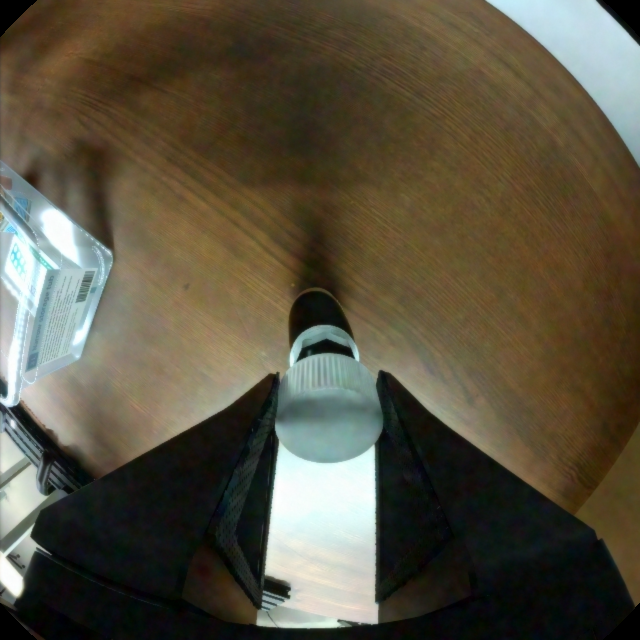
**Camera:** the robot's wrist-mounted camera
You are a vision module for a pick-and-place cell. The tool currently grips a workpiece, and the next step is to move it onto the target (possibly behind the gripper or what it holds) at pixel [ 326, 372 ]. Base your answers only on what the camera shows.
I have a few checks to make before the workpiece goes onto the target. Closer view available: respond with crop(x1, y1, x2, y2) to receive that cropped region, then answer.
crop(250, 300, 420, 470)
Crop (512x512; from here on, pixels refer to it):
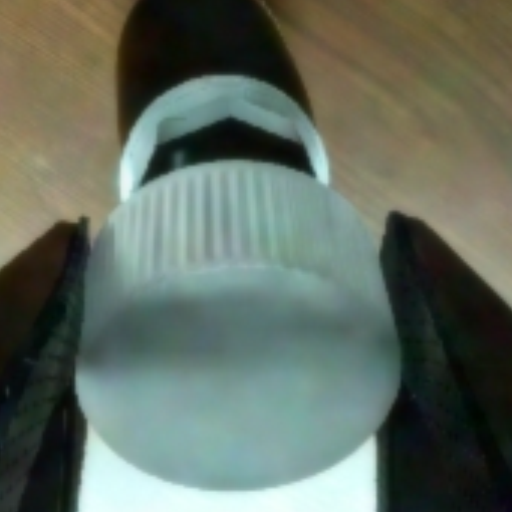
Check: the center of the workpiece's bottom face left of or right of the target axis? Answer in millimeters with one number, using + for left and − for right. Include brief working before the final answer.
Leading end at [233, 285], target at [230, 217]
Gap along the axis ≈ 17.2 mm
Pushed straight on, it lands at [226, 230]
Its miss has a component of 5.6 px left
Scale that way ≈ 8.2 px/mm
Offset = 5.6 / 8.2 = 0.7 mm
Answer: +0.7
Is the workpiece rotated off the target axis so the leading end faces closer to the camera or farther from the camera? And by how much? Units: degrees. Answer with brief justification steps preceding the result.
If it were straight, the workpiece would be seen about 24° from end-on
It's seen about 38° from end-on
Its tail end leans 38 - 24 = 14° farther from the camera, so its leading end points closer to the camera
Answer: 14 degrees closer
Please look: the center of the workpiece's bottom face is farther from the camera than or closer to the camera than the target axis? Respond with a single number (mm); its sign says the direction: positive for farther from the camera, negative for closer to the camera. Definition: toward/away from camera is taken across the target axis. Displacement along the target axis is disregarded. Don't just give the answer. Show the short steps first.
Leading end at [233, 285], target at [230, 217]
Gap along the axis ≈ 17.2 mm
Pushed straight on, it lands at [226, 230]
Its miss has a component of 12.2 px farther from the camera
Scale that way ≈ 7.67 px/mm
Offset = 12.2 / 7.67 = 1.6 mm
Answer: +1.6
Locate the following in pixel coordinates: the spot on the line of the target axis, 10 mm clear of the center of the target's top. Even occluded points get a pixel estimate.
[234, 246]
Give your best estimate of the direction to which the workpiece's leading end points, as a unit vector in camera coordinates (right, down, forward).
[-0.02, -0.40, 0.92]
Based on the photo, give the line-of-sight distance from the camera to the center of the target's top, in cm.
10.9 cm
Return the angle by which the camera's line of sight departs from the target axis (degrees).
19
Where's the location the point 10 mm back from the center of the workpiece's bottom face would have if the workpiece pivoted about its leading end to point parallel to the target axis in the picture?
[238, 328]
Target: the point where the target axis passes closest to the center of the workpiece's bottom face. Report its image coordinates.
[237, 271]
